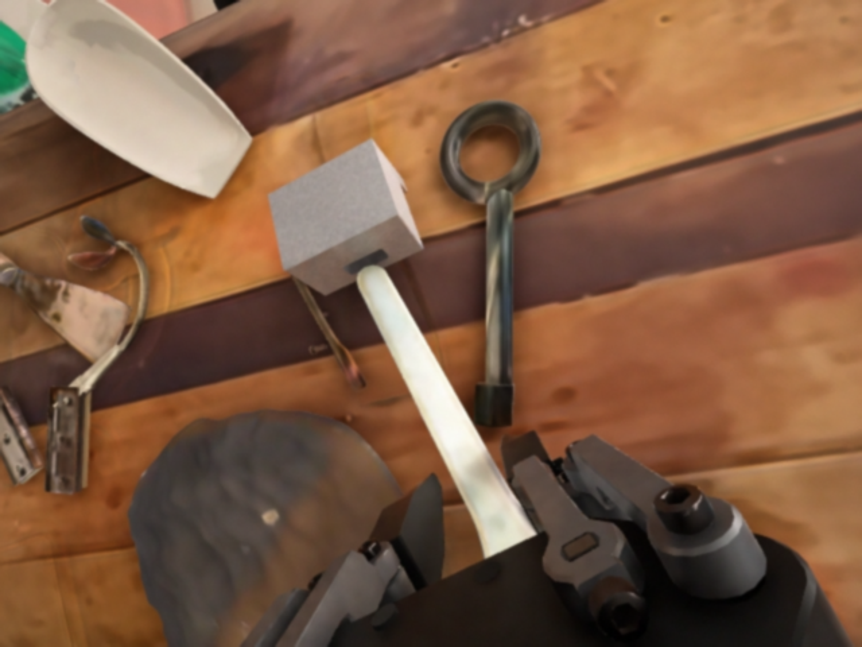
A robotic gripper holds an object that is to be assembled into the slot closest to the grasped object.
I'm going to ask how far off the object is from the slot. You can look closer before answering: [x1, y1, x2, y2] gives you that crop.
[300, 180, 490, 370]
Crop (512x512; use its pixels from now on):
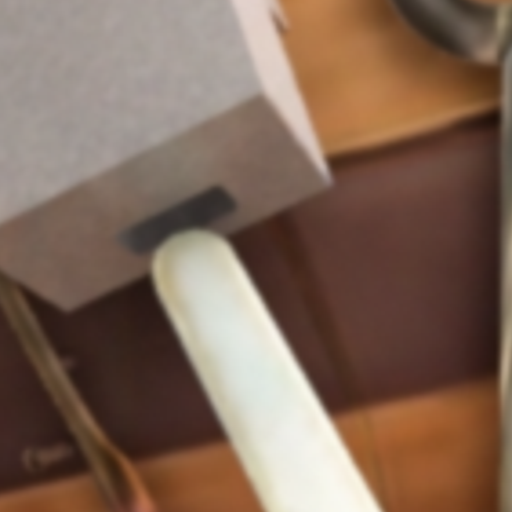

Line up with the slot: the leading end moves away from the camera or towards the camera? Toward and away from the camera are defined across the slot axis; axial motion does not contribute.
away

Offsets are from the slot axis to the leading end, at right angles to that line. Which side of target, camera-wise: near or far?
Near.

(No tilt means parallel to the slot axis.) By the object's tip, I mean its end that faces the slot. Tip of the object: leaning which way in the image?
Left

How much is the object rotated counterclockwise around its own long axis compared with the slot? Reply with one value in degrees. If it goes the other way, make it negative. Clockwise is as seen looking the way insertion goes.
-18.8

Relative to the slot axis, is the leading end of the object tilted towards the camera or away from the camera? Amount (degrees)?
8.5° towards

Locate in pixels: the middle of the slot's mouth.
(177, 221)

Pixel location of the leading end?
(177, 237)

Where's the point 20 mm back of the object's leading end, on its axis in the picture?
(232, 340)

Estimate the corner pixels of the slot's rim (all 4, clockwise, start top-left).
(110, 236), (219, 183), (242, 207), (137, 257)

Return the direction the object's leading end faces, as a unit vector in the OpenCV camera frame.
[-0.48, -0.85, 0.20]

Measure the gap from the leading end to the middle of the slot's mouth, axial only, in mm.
4

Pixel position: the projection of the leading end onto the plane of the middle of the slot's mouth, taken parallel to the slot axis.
(170, 215)

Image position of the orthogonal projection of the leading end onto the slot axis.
(183, 242)
